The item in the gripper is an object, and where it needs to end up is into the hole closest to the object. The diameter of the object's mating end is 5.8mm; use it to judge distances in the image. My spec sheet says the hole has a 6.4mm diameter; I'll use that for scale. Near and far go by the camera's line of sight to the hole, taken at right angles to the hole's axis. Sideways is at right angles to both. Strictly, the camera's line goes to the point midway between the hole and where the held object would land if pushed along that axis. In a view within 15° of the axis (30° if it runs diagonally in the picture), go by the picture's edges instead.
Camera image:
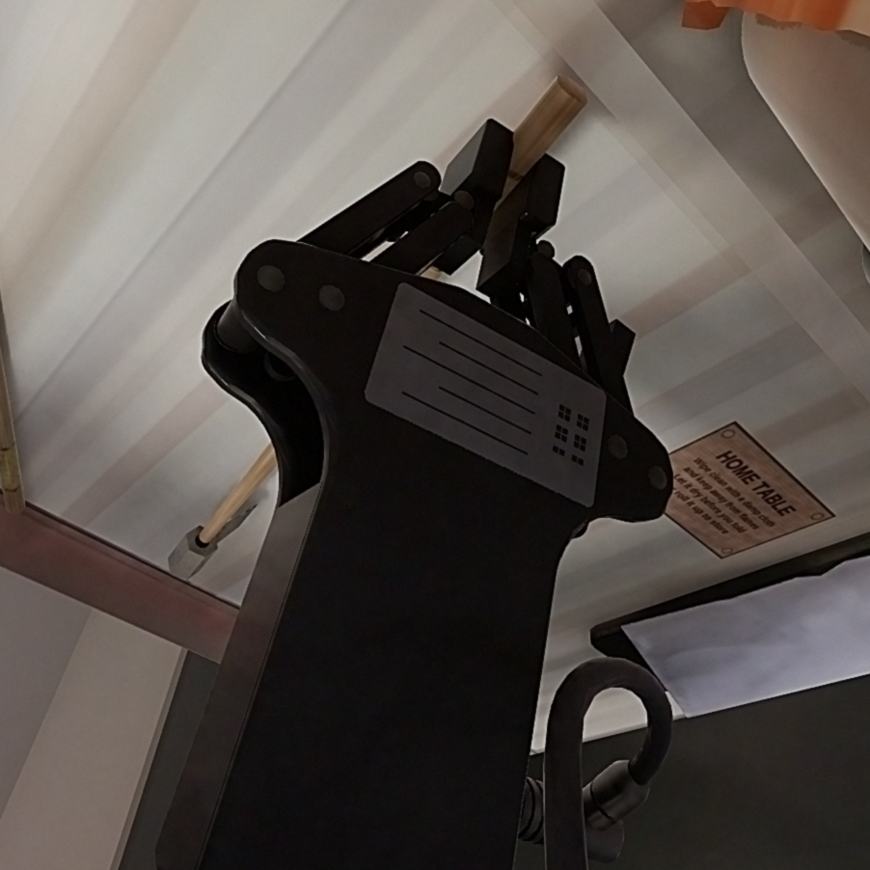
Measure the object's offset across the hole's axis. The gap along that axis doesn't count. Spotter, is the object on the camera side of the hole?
No
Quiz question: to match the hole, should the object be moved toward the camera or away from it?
Toward it
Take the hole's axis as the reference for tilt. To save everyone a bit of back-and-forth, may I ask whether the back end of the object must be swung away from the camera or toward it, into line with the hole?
Away
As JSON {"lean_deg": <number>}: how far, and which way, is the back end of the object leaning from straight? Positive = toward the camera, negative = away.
{"lean_deg": 4.0}
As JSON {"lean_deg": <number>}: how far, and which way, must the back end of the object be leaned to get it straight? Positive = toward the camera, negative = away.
{"lean_deg": -4.0}
